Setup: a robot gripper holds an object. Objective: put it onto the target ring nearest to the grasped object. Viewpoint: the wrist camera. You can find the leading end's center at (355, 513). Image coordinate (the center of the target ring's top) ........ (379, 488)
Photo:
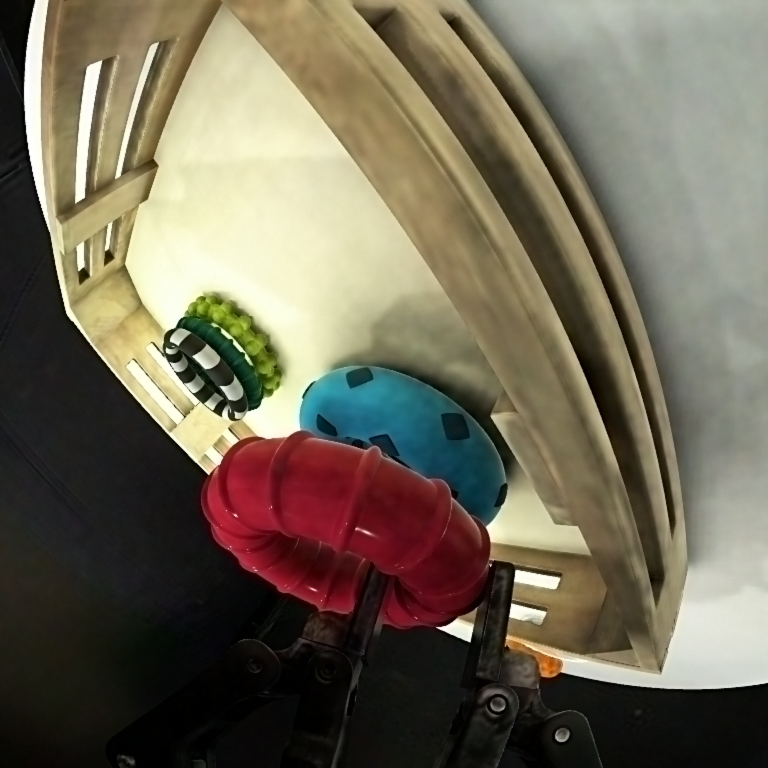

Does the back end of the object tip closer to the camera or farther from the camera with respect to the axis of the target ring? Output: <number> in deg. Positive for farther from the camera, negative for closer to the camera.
-13.0
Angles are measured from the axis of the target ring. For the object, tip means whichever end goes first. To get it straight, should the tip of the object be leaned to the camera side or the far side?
Lean it 13.0° to the camera side.
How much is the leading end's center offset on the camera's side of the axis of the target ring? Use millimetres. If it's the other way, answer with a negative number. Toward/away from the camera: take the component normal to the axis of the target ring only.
+24
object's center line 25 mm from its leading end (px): (329, 578)
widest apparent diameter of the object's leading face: 242 px
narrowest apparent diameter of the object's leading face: 115 px
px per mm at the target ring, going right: 2.4
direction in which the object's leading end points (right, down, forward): [0.28, -0.63, 0.72]
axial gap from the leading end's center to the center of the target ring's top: 21 mm
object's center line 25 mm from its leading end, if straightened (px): (313, 573)
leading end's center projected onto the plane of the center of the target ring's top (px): (387, 466)
